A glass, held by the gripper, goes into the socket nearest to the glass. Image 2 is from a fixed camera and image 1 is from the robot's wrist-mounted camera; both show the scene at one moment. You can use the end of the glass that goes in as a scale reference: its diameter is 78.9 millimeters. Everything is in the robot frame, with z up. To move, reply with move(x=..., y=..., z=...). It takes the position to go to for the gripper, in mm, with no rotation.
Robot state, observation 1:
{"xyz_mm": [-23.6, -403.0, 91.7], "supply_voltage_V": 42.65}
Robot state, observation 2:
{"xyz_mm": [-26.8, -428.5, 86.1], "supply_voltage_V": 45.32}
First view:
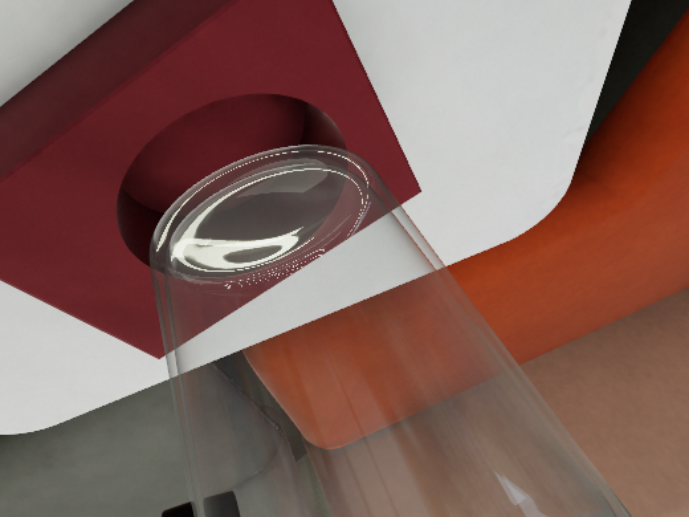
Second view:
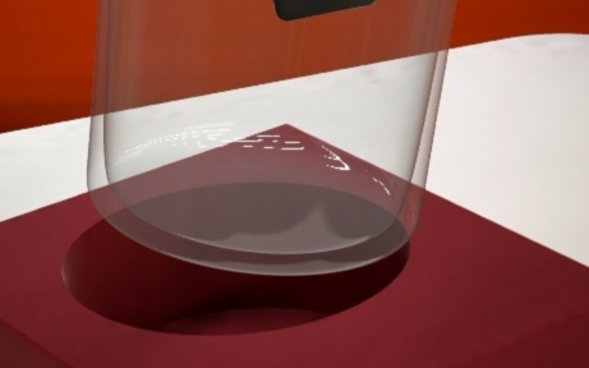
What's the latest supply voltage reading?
45.32 V
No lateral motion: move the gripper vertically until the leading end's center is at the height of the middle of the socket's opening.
move(x=-26.8, y=-428.5, z=78.2)
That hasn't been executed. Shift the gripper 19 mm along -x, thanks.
move(x=-45.8, y=-428.5, z=86.1)
